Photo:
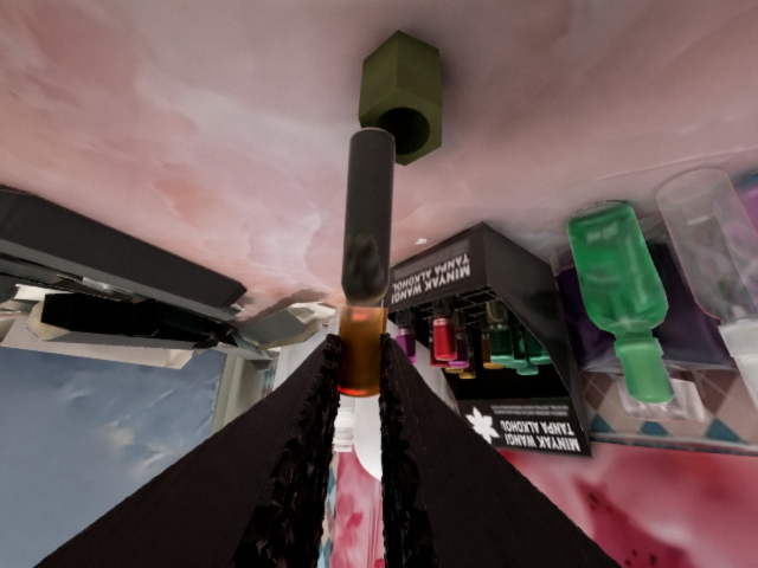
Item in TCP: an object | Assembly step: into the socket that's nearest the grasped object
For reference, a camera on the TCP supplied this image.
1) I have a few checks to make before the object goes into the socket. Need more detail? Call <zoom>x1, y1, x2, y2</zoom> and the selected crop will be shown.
<zoom>220, 0, 520, 300</zoom>
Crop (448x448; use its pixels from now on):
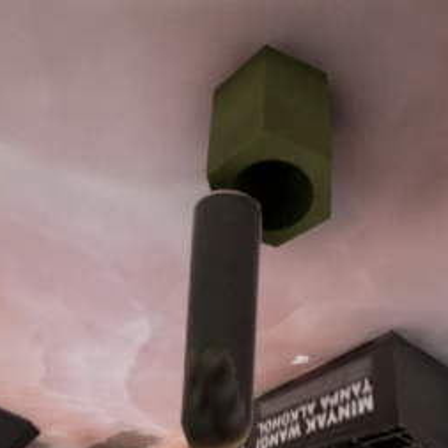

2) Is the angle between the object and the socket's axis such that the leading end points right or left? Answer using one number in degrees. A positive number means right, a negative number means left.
1

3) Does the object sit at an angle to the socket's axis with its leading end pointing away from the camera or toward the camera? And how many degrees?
19° toward

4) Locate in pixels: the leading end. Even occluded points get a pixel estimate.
(227, 208)

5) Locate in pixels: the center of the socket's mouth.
(271, 198)

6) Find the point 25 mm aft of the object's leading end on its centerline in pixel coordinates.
(221, 312)

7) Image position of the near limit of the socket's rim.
(274, 159)

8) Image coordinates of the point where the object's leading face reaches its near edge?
(226, 188)

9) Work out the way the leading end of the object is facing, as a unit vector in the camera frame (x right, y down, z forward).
[0.05, -1.00, 0.06]

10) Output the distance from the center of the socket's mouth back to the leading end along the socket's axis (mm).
4.8

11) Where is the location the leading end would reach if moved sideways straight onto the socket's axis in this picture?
(270, 212)

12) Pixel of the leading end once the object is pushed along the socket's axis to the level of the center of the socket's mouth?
(228, 193)
